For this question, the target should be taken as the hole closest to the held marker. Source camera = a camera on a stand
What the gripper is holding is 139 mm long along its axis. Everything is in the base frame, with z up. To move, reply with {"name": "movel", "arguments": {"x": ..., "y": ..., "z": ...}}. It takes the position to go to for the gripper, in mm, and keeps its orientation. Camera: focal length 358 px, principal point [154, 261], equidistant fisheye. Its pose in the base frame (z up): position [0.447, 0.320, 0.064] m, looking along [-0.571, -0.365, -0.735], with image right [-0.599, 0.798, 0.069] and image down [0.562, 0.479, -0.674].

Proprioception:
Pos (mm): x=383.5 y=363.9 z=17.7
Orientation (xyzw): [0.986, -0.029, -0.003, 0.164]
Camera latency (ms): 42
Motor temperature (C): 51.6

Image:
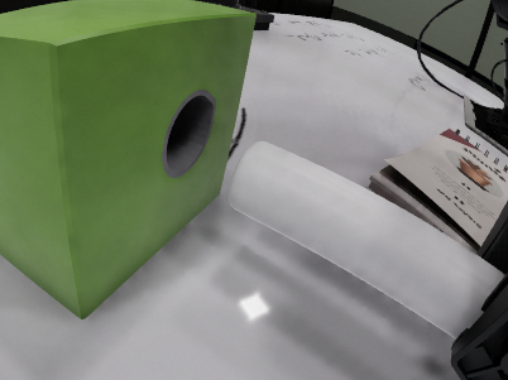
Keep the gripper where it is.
{"name": "movel", "arguments": {"x": 383.5, "y": 363.9, "z": 17.7}}

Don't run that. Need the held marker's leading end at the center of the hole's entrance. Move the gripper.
{"name": "movel", "arguments": {"x": 390.1, "y": 352.4, "z": 25.6}}
